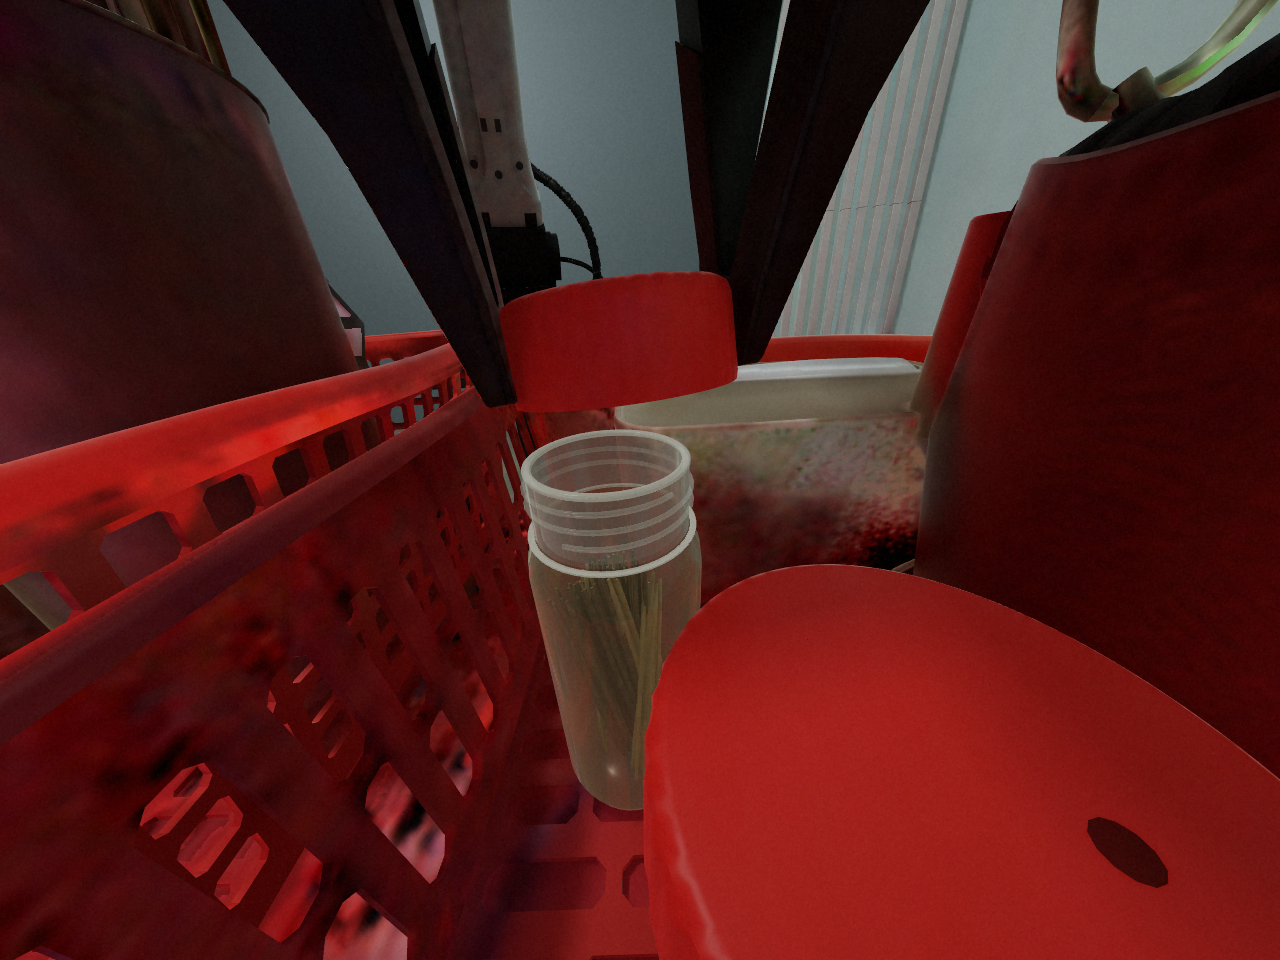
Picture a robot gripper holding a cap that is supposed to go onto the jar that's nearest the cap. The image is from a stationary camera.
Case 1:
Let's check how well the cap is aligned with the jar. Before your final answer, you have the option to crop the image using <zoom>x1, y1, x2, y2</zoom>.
<zoom>380, 200, 820, 640</zoom>
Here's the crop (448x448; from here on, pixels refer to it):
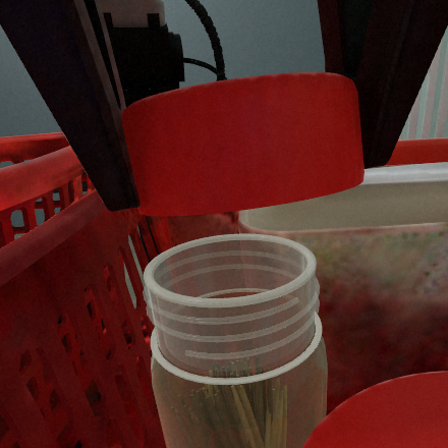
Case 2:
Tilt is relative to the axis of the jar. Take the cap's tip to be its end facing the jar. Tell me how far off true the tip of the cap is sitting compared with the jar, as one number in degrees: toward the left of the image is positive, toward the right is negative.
-4°
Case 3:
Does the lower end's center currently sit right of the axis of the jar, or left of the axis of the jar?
right
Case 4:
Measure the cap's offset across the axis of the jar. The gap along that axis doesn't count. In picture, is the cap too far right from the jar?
Yes
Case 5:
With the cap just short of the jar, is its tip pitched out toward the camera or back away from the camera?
Out toward the camera
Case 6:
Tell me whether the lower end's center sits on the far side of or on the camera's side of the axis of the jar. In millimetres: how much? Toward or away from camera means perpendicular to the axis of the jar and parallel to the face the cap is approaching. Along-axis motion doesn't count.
2.7 mm to the far side
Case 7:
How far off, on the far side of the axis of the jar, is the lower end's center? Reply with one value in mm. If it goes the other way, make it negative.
2.7
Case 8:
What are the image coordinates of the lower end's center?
(250, 192)
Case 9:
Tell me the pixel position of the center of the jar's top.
(230, 260)
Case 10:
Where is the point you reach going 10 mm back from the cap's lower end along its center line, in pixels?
(243, 138)
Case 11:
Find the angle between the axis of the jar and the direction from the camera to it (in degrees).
68
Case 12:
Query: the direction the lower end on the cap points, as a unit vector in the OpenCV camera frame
[0.13, 0.93, 0.34]
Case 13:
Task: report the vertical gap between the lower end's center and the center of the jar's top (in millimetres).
12.7
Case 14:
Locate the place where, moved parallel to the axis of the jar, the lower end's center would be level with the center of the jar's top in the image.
(254, 253)
